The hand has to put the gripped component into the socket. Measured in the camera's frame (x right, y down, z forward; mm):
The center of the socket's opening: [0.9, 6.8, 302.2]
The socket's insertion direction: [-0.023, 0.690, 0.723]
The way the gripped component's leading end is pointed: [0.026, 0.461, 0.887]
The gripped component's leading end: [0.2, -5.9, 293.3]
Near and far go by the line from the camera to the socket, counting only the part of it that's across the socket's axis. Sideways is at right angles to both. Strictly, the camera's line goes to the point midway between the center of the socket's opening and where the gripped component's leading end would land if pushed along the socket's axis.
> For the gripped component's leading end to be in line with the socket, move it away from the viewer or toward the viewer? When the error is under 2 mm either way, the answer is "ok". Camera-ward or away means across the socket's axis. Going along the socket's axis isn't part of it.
Toward
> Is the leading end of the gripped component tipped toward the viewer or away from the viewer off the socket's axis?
Away
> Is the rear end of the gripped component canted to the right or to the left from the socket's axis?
Left
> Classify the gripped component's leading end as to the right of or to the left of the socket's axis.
Left
